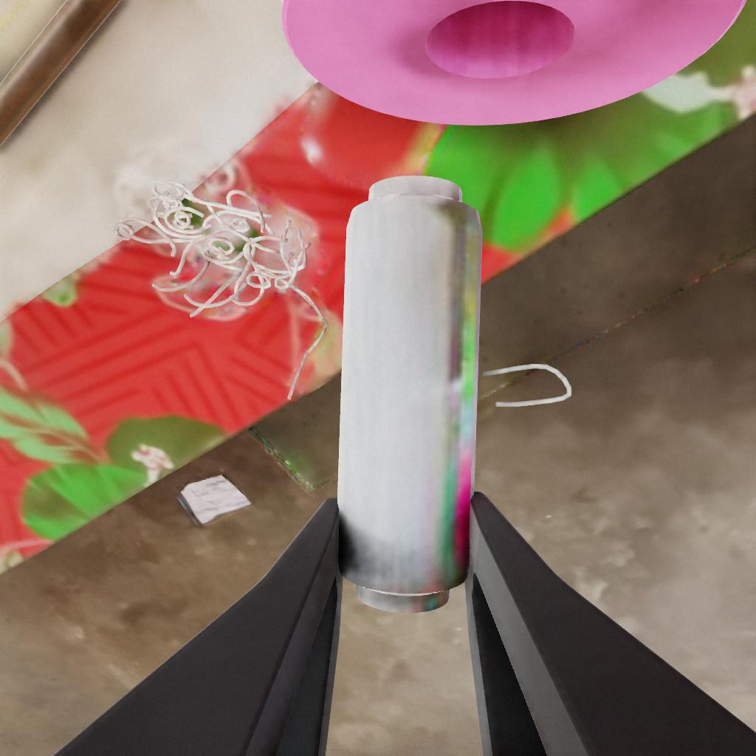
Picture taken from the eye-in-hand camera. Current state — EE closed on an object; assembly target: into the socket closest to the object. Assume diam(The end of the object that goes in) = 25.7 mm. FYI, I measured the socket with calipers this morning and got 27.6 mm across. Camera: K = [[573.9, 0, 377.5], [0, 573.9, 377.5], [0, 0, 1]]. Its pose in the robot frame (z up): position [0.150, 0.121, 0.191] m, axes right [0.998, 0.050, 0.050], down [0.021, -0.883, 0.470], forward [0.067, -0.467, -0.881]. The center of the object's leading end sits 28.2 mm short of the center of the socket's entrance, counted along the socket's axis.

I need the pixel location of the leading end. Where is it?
(415, 192)
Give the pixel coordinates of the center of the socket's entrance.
(498, 44)
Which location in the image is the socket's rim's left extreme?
(425, 47)
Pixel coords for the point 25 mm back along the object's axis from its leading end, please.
(411, 322)
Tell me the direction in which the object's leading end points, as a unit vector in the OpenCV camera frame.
[0.03, -1.00, 0.01]
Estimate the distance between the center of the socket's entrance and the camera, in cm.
12.8 cm
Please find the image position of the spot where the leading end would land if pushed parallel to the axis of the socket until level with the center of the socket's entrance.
(419, 39)
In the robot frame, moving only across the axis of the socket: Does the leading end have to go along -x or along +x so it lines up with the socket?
+x
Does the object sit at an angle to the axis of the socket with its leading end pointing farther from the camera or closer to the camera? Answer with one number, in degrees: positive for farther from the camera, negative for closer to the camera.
3
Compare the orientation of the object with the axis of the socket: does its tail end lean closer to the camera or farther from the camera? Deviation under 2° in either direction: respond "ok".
closer
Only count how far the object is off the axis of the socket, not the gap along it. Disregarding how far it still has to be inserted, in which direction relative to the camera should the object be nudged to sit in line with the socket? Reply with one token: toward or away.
away
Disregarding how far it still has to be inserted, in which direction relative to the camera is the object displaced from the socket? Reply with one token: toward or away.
toward
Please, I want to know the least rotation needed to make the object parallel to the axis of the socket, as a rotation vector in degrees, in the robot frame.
[3, 0, 1]
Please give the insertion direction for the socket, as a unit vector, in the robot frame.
[0.00, 0.91, -0.42]
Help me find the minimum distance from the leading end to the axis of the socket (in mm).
15.1
